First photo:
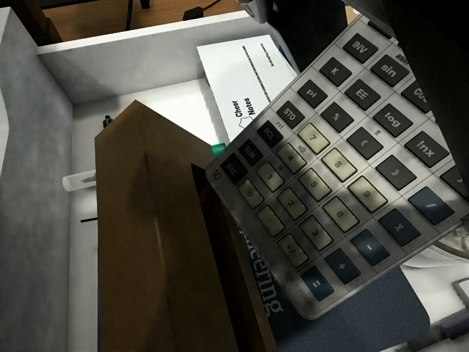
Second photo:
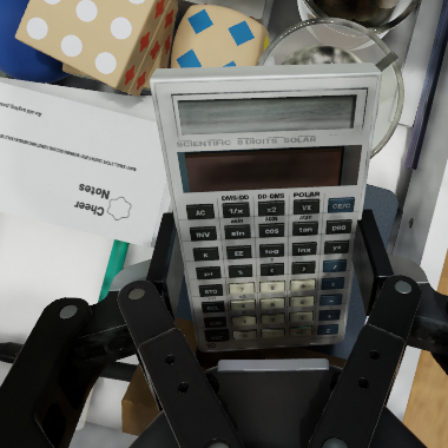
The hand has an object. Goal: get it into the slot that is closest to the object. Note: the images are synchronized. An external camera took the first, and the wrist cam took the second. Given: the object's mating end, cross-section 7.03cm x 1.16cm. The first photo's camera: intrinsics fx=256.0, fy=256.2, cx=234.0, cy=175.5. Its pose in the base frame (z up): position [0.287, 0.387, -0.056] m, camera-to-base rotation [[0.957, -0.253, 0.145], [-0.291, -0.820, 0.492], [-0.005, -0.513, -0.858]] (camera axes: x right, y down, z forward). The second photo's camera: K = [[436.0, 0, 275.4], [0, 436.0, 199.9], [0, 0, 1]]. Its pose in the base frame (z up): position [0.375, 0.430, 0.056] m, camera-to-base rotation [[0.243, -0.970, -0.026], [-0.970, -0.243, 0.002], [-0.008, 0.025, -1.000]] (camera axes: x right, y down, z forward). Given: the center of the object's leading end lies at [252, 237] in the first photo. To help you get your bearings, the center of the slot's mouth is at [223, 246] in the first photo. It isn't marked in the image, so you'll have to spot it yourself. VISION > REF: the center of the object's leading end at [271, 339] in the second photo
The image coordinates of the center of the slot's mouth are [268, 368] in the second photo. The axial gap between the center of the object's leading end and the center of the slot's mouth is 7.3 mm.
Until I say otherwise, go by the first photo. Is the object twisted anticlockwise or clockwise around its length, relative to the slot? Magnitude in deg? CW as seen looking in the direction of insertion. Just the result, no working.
12° anticlockwise
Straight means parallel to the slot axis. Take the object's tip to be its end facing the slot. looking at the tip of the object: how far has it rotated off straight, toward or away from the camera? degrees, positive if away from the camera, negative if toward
-2°
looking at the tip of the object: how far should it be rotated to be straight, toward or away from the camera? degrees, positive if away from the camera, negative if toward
+2°
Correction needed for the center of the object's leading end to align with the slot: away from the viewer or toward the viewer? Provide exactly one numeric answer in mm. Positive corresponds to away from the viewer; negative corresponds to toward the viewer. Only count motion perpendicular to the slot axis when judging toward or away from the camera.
-11.2
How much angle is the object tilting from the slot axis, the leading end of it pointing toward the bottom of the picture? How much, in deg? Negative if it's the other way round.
11
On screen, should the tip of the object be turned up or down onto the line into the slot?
up
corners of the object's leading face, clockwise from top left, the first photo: [202, 173], [215, 176], [309, 310], [303, 322]
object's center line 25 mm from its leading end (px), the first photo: [299, 197]
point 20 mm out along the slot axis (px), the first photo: [267, 224]
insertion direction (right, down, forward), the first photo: [-0.79, 0.50, 0.36]
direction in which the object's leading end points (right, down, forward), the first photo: [-0.70, 0.66, 0.28]
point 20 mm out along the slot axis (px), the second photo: [276, 343]
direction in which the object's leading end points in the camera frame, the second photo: [0.01, 0.81, 0.59]
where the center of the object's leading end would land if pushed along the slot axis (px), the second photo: [268, 348]
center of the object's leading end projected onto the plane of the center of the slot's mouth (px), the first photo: [237, 244]
